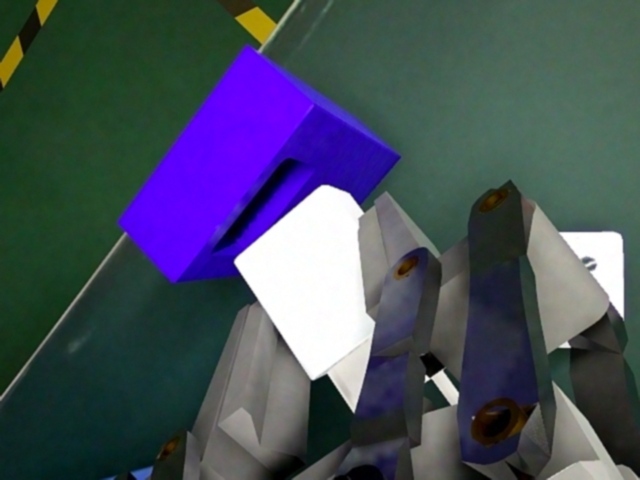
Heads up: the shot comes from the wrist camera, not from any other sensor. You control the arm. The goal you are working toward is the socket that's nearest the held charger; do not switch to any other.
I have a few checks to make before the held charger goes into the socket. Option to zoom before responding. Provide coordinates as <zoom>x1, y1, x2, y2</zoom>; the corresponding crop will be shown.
<zoom>150, 90, 440, 380</zoom>
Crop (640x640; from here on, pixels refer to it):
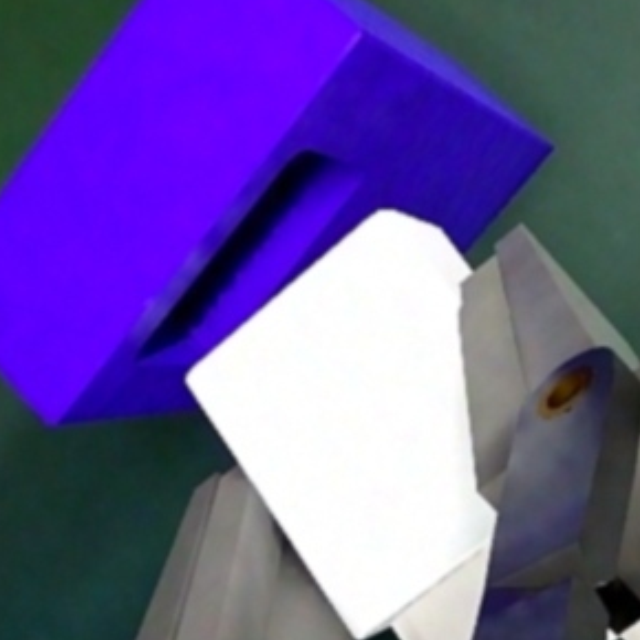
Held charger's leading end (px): (313, 300)
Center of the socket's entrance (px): (253, 264)
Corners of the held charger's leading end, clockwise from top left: (175, 380), (382, 202), (442, 225), (256, 381)
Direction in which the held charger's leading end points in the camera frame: [-0.56, -0.79, 0.25]
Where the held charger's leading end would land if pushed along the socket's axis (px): (269, 257)
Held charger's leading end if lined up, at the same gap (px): (297, 307)
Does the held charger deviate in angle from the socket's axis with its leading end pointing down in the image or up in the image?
Up
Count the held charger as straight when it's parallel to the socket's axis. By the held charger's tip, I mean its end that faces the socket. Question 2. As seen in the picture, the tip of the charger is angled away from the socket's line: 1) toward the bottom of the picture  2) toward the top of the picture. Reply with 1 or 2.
2
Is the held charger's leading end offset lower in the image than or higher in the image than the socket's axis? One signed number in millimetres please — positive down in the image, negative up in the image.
-2.3
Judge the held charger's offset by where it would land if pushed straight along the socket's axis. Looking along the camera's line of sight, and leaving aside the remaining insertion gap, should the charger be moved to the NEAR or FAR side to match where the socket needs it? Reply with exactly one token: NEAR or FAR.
NEAR
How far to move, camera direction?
2.6 mm toward the camera.
